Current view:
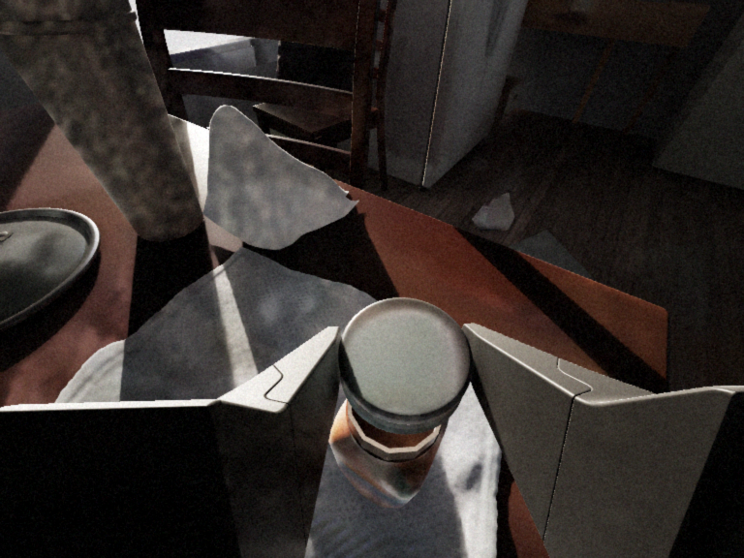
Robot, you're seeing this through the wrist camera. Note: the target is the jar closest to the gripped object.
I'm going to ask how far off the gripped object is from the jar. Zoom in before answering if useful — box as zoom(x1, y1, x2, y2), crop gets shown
zoom(270, 280, 480, 490)
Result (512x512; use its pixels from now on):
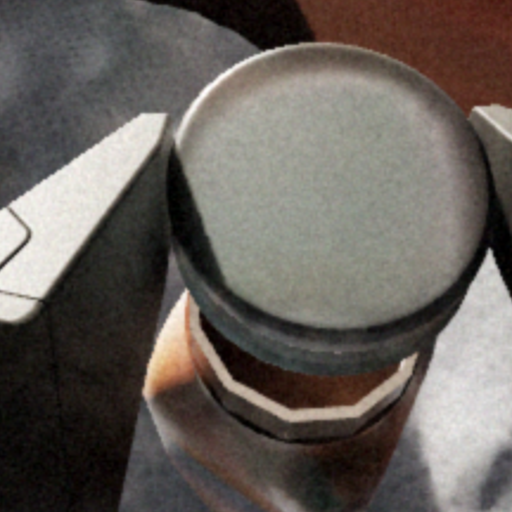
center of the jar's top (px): [307, 290]
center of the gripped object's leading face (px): [322, 214]
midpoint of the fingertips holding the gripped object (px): [306, 146]
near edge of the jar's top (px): [281, 418]
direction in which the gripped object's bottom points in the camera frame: [-0.01, 0.65, 0.76]
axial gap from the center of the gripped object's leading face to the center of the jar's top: 14.8 mm
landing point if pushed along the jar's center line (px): [313, 261]
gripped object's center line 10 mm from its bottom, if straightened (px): [330, 177]
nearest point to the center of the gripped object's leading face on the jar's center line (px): [316, 245]
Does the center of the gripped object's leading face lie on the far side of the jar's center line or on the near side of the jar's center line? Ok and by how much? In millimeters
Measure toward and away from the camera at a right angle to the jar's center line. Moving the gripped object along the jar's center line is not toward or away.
far side, 4.6 mm
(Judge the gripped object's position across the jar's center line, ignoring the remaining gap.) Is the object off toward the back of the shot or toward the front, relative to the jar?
Toward the back
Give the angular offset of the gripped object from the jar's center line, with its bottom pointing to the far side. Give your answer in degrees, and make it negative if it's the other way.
3
